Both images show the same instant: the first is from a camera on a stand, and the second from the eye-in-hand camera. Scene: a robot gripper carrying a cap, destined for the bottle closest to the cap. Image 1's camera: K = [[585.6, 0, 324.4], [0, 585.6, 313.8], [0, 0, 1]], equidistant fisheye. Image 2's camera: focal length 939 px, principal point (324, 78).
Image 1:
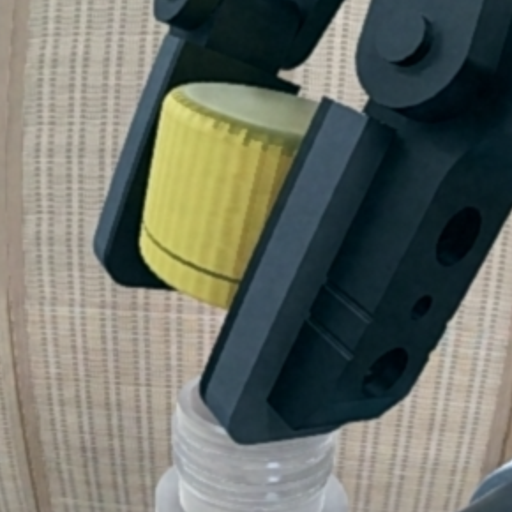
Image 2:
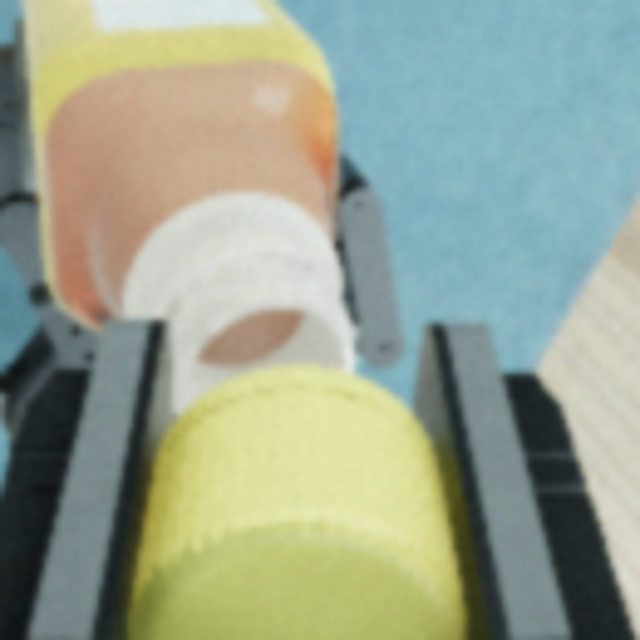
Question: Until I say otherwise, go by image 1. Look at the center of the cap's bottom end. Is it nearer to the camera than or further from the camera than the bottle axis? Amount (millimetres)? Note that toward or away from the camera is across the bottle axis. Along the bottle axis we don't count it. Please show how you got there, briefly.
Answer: Image 1: leading end at (251, 260), bottle at (256, 398)
Image 2: leading end at (295, 479), bottle at (267, 378)
Let g be the gap along the axis, d the offset away from image 1's camera, and s the offset to the right in image 1
s ≈ -1.9 mm
In image 1 it looks 18.7 mm out along the axis: 0.9 g + 0.45 d + 0.01 s = 18.7
In image 2 it looks -1.3 mm across the axis (right is positive): 0.58 d - 0.81 s = -1.3
Solving: g = 23.2 mm, d = -4.9 mm
Final answer: nearer, 4.9 mm
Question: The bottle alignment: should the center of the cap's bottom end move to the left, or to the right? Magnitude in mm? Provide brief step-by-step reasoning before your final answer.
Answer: Leading end at (251, 260), bottle at (256, 398)
Gap along the axis ≈ 23.3 mm
Pushed straight on, it lands at (243, 412)
Its miss has a component of 12.1 px to the left
Scale that way ≈ 6.48 px/mm
Offset = 12.1 / 6.48 = 1.9 mm
Final answer: right, 1.9 mm
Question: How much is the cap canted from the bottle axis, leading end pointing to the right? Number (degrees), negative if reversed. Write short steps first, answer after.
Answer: Leading end at (251, 260)
20 mm back along its center line: (285, 119)
If it were straight, that would be at (262, 113)
The difference has a component of 23.5 px to the right
At about 7.81 px/mm, that's 23.5 / 7.81 = 3.0 mm
Its back end leans asin(3.0 / 20) = 9° that way, so its leading end points to the left
Final answer: -9
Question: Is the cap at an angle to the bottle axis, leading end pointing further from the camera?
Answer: yes
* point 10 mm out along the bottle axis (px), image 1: (259, 339)
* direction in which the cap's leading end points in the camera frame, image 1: [-0.26, 0.84, 0.47]
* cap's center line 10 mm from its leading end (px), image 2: (296, 553)
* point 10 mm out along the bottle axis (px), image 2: (287, 427)
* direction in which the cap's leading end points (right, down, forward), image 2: [-0.04, -0.33, 0.94]
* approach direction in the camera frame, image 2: [-0.30, -0.33, 0.90]
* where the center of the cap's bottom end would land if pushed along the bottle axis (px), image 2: (247, 354)
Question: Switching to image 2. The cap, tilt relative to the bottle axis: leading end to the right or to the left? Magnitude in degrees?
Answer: right, 14°
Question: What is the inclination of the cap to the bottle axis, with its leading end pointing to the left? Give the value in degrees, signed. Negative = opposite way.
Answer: -14
